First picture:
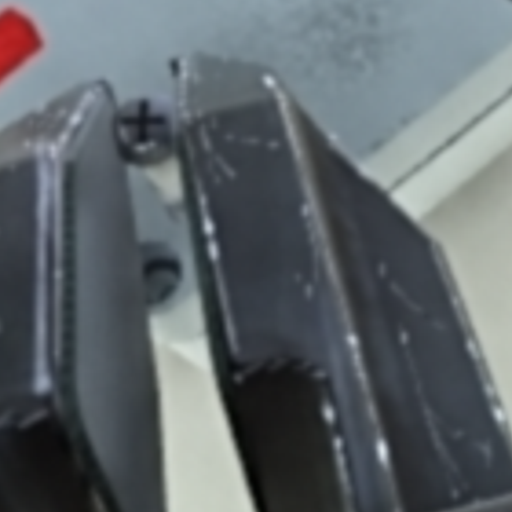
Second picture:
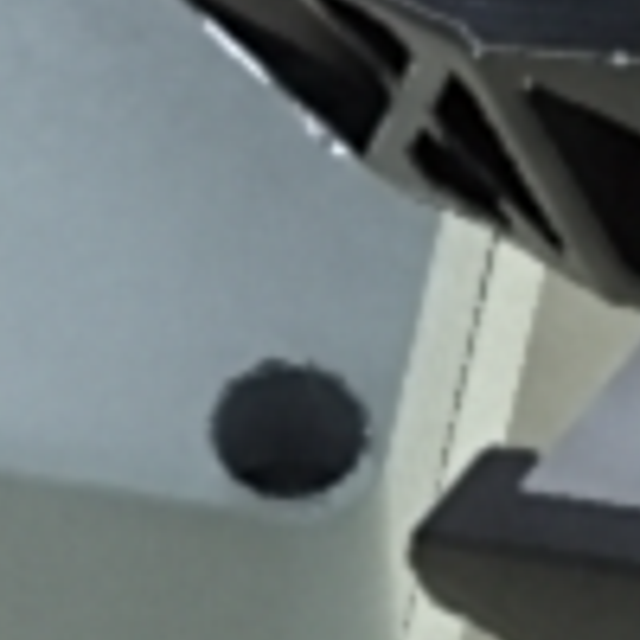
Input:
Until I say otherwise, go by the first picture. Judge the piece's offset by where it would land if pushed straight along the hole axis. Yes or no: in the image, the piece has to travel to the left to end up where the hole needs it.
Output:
Yes

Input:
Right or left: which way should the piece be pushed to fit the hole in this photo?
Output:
It should be pushed to the left.

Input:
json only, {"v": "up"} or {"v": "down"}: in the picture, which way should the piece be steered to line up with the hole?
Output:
{"v": "down"}

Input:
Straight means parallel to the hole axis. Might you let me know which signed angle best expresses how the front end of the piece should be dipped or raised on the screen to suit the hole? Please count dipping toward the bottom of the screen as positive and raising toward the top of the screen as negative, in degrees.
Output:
-6°

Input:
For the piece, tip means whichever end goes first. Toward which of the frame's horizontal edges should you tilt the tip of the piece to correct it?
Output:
Toward the top edge

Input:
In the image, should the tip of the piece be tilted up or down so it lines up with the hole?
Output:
up
